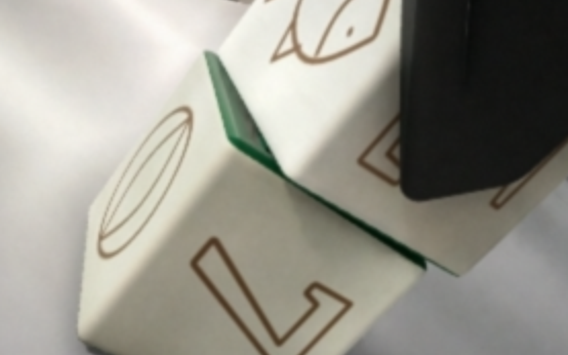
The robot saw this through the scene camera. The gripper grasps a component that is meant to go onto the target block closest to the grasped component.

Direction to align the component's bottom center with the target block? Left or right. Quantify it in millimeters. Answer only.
Left, 3.2 mm
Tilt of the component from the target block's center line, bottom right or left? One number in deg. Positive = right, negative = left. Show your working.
Bottom at (332, 165)
10 mm back along its center line: (387, 101)
If it were straight, that would be at (387, 102)
The difference has a component of 0.3 px left
At about 8.45 px/mm, that's 0.3 / 8.45 = 0.0 mm
Its rear end leans asin(0.0 / 10) = 0° that way
So: 0
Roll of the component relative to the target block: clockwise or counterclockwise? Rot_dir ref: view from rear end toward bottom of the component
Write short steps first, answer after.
Across its bottom, its midline runs from (241, 108) to (407, 211)
Matched to the target block, that would run from (237, 100) to (414, 221)
So it's rolled about 9° counterclockwise
So: Counterclockwise
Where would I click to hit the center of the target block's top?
(311, 149)
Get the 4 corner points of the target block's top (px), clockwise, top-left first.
(203, 42), (363, 156), (436, 272), (230, 137)
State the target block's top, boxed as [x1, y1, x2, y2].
[203, 42, 436, 272]
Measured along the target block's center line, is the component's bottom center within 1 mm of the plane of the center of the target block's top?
Yes
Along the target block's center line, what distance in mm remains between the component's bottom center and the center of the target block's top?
0.2 mm
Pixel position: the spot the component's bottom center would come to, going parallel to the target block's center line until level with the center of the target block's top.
(331, 166)
